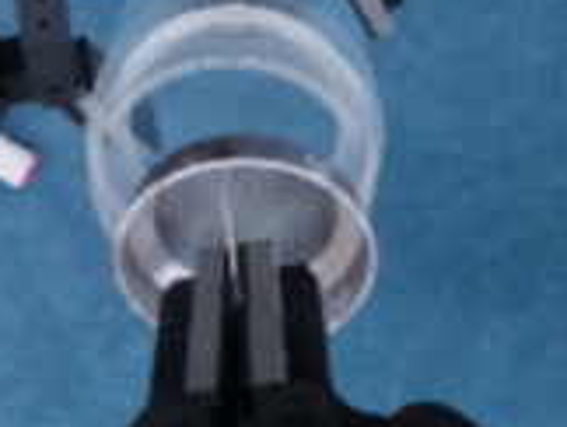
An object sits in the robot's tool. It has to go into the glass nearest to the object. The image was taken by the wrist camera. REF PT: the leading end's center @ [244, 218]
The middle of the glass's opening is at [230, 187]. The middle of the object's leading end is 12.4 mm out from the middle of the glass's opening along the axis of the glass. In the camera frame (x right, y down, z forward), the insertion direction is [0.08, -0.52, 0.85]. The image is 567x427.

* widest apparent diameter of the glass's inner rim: 256 px
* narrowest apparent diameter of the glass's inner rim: 219 px
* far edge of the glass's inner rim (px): [224, 292]
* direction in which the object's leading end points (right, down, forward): [0.06, -0.63, 0.78]
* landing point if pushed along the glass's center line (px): [245, 188]

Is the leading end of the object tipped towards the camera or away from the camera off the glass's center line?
towards

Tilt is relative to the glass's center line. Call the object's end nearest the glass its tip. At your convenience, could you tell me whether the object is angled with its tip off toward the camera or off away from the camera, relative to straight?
Toward
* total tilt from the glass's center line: 8°
